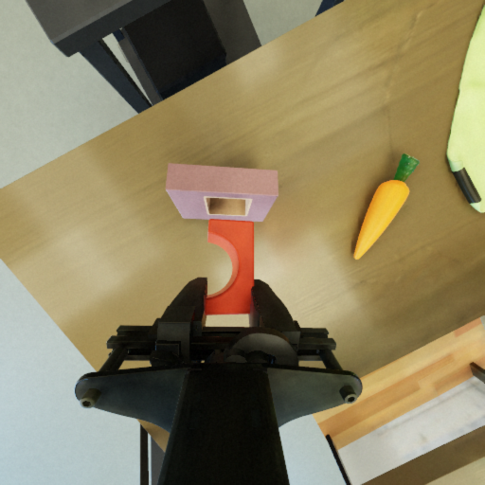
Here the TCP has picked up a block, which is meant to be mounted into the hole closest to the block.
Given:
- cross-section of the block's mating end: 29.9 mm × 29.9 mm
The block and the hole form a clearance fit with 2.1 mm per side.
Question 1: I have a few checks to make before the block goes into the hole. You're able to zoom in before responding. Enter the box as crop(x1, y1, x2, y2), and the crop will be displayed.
crop(140, 100, 380, 340)
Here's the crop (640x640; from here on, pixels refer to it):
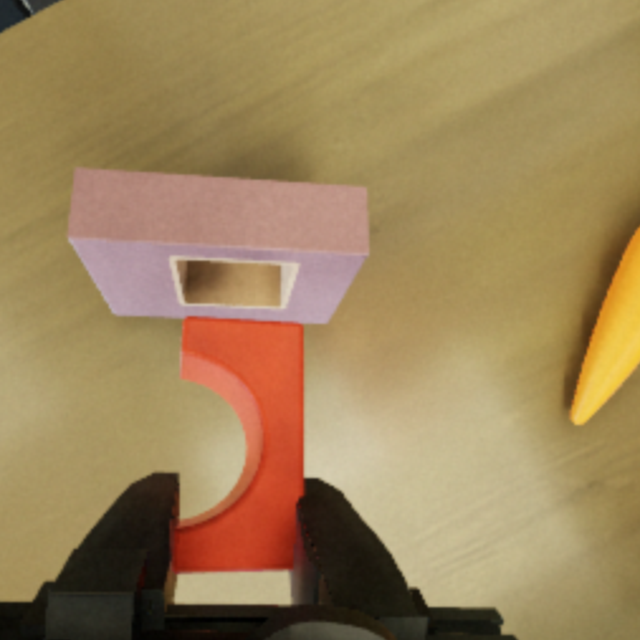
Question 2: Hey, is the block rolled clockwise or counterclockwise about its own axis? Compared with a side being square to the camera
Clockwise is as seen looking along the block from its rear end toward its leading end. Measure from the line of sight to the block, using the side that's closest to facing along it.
Clockwise
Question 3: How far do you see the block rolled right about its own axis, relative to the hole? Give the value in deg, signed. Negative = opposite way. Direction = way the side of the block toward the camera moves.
6
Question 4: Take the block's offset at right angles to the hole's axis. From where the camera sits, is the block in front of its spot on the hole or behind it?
in front
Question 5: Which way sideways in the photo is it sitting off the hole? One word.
right
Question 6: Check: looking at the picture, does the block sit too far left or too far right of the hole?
Too far right
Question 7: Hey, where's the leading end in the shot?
(237, 335)
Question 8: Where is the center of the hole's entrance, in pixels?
(233, 285)
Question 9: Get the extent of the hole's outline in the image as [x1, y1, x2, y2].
[175, 259, 293, 307]
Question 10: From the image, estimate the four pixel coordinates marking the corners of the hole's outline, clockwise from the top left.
(175, 259), (293, 265), (281, 307), (184, 303)
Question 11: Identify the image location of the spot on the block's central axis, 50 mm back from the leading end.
(235, 527)
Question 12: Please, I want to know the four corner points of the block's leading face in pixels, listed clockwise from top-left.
(183, 313), (305, 321), (280, 352), (181, 347)
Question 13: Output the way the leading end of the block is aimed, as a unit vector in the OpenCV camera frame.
[0.00, -0.98, 0.21]
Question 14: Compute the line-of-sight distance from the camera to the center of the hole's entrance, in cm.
16.7 cm
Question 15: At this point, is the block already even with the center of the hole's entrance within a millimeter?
No
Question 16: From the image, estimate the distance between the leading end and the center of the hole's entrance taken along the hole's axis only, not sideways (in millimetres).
23.6 mm
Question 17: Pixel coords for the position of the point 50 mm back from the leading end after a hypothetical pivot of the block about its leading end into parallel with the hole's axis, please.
(232, 527)
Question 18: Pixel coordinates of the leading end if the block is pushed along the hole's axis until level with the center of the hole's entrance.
(240, 255)
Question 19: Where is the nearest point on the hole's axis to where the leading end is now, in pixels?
(231, 356)
